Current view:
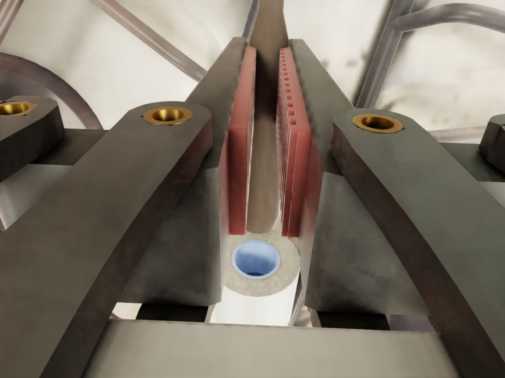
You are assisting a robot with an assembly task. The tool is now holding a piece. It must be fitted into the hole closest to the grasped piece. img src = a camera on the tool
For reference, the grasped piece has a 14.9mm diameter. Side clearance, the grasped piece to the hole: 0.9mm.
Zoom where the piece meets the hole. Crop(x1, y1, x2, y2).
crop(130, 80, 350, 300)
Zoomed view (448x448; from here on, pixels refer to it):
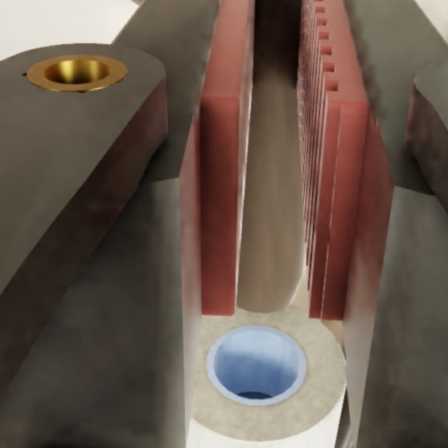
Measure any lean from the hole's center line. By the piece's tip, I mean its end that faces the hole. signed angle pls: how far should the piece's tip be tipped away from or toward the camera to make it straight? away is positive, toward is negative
+15°
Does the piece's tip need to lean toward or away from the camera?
It needs to lean away from the camera.
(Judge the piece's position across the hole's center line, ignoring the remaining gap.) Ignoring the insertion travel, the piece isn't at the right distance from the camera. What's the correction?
Bring it closer to the camera.
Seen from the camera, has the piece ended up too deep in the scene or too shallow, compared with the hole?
Too deep
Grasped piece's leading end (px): (260, 299)
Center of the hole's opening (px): (256, 363)
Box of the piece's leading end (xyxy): [227, 282, 293, 318]
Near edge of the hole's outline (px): (254, 399)
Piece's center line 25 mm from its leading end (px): (268, 173)
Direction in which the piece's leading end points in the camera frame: [-0.04, 0.90, 0.44]
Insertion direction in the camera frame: [-0.03, 0.75, 0.66]
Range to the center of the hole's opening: 15.2 cm
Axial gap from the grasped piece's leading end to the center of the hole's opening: 16.2 mm
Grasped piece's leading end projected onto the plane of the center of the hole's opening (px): (256, 355)
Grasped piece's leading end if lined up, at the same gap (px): (260, 307)
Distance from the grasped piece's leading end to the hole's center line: 2.0 mm
